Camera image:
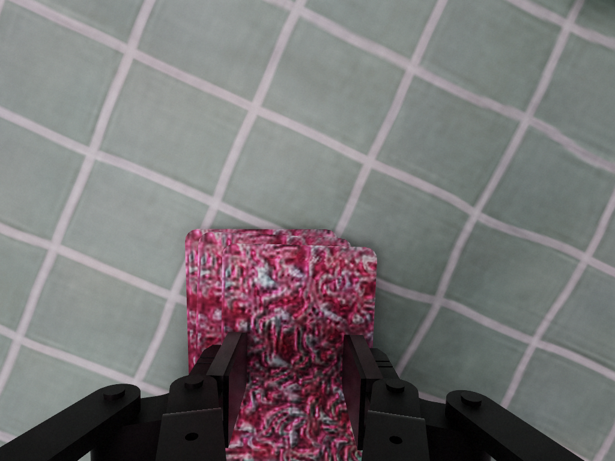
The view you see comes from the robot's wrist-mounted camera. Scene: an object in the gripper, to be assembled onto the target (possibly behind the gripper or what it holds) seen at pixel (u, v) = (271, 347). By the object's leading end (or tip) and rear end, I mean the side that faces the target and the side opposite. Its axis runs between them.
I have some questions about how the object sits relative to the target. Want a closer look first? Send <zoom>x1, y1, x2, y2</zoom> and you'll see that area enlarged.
<zoom>100, 101, 460, 461</zoom>
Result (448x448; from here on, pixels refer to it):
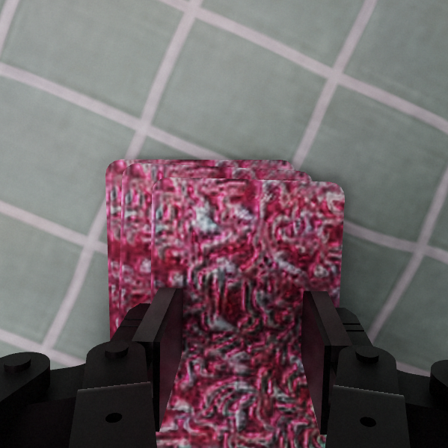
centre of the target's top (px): (213, 306)
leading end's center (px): (210, 318)
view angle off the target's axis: 23°
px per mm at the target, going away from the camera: 3.1
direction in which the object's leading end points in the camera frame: [-0.05, -0.11, 0.99]
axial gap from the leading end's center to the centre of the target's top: 2 mm
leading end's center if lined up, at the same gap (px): (213, 308)
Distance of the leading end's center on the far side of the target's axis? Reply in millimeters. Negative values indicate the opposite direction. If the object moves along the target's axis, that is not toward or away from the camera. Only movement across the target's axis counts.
3
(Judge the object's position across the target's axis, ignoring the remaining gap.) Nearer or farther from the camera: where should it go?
nearer
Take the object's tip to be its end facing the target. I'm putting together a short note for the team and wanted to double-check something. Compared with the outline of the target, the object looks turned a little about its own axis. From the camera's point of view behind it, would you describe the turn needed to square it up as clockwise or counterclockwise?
Clockwise
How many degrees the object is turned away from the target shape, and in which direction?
2° counterclockwise
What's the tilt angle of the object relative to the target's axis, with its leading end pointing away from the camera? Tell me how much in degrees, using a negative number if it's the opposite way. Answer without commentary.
1
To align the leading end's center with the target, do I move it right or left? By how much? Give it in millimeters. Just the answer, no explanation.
right, 1 mm
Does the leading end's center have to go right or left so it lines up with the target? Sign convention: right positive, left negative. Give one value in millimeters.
1
